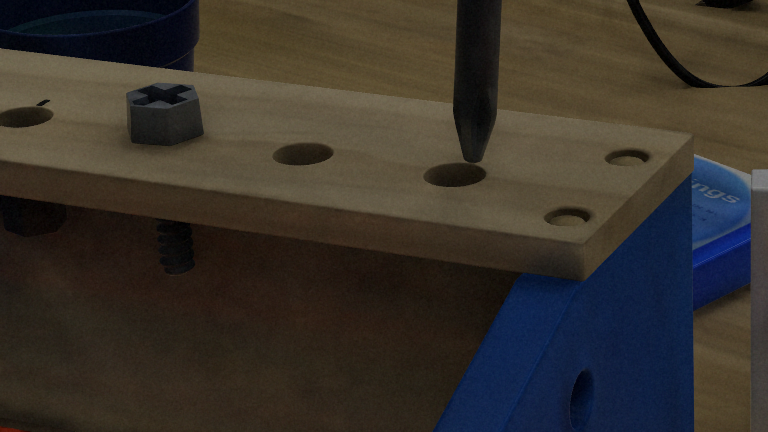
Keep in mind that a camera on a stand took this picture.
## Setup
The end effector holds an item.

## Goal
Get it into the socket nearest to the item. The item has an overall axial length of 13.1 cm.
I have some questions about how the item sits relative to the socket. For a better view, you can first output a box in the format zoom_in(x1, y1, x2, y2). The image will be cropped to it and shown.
zoom_in(390, 10, 570, 190)
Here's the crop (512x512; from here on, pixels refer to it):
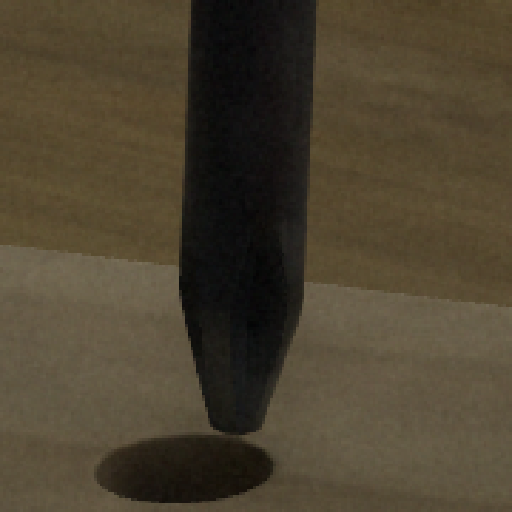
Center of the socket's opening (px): (183, 467)
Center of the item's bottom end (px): (235, 429)
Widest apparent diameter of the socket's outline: 176 px
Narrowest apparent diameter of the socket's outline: 67 px
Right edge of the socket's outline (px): (272, 463)
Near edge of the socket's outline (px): (184, 502)
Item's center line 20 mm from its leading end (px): (245, 199)
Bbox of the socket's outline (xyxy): [95, 434, 271, 502]
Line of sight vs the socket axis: 67.7°
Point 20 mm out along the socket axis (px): (173, 241)
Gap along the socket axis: 2.4 mm
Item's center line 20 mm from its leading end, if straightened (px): (226, 202)
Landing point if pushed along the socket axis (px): (236, 456)
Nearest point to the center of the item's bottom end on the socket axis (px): (182, 440)

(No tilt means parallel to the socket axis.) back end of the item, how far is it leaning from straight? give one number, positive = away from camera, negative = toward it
+2.0°

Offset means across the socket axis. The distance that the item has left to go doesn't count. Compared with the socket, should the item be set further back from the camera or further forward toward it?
Further forward

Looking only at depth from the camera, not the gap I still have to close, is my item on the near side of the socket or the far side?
It's on the far side.

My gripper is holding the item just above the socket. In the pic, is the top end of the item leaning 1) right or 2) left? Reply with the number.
1

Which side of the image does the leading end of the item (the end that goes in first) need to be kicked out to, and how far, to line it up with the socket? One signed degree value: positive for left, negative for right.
-4.5°
